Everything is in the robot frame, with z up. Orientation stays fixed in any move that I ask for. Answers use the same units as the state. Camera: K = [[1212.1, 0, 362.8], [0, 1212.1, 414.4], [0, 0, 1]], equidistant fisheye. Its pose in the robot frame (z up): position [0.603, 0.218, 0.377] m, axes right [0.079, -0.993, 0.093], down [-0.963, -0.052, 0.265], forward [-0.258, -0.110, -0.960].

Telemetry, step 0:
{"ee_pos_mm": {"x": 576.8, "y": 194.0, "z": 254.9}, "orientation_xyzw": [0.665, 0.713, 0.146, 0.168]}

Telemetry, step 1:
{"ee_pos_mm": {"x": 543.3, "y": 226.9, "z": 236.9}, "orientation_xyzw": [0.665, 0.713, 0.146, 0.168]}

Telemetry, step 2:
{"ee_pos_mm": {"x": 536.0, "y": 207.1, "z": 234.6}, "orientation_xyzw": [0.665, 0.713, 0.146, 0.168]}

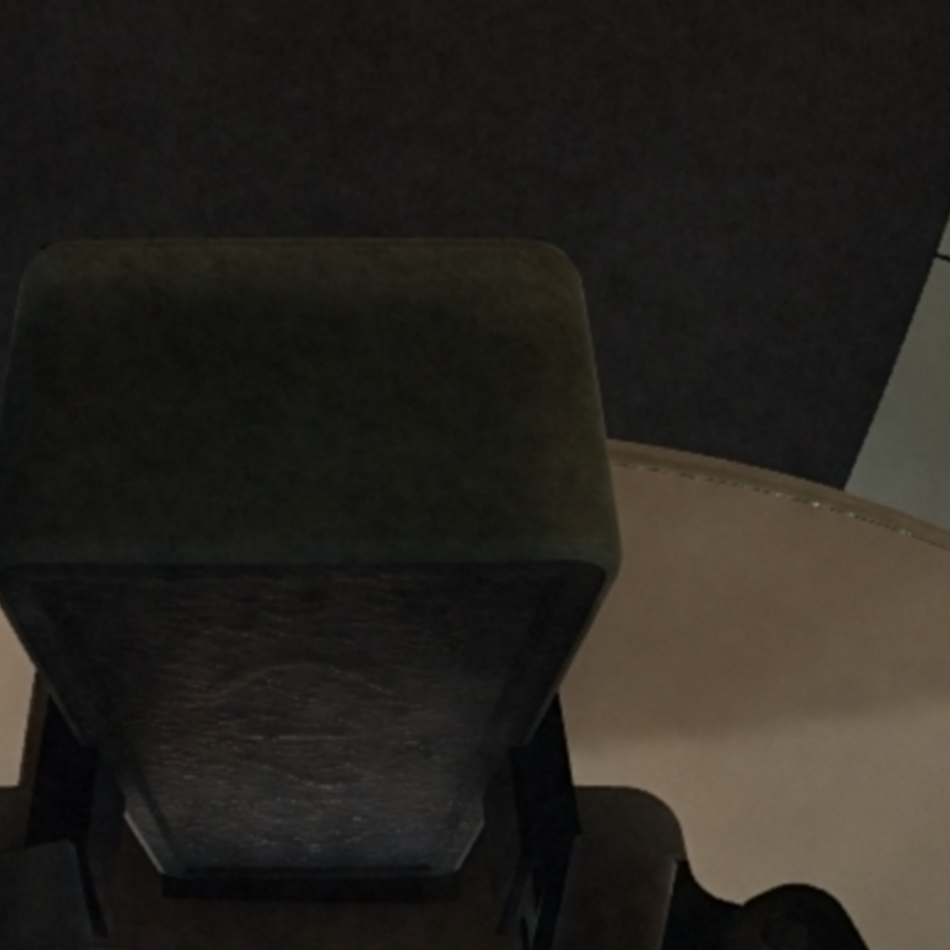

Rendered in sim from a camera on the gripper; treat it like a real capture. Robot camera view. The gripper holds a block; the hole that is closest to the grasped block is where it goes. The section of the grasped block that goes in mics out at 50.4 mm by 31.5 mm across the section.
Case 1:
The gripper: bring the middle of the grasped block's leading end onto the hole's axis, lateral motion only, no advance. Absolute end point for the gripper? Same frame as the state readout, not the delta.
{"x": 536.0, "y": 206.8, "z": 234.7}
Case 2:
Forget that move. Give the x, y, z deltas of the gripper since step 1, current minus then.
{"x": -7.3, "y": -19.8, "z": -2.3}
